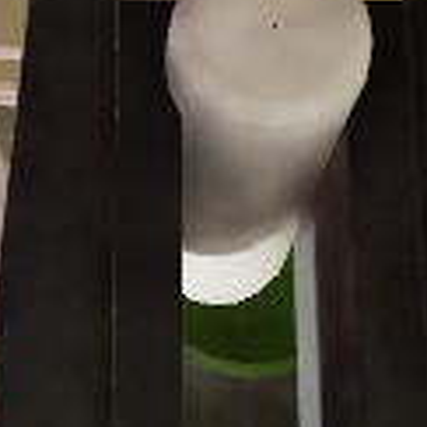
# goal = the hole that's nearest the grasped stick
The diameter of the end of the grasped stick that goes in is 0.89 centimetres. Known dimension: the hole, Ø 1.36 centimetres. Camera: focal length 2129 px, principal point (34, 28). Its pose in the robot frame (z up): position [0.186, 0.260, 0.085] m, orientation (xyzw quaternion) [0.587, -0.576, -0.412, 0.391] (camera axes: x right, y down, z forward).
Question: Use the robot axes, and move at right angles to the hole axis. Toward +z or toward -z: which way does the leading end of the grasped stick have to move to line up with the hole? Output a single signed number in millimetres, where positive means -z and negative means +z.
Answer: -0.4

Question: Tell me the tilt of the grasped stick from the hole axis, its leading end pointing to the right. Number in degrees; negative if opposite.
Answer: 0

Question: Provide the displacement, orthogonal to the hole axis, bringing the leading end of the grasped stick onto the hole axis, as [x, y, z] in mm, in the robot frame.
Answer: [0.0, -2.1, 0.4]

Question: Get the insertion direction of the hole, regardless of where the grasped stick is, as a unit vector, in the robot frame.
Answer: [-1.00, 0.00, 0.00]

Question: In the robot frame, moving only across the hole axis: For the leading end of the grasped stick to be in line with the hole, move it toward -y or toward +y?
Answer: -y

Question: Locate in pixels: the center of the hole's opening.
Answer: (249, 251)

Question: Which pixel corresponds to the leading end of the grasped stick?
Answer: (216, 240)

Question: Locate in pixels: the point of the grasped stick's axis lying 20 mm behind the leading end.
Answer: (244, 140)

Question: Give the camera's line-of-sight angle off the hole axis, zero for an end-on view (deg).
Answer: 16

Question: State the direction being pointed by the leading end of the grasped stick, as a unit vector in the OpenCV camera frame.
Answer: [0.01, 0.35, 0.94]

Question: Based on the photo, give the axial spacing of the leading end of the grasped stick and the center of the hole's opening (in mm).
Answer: 0.9

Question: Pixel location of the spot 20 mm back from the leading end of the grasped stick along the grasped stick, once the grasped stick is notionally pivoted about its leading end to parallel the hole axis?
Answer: (245, 138)

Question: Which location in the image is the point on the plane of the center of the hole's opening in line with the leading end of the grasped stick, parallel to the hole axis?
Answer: (215, 244)
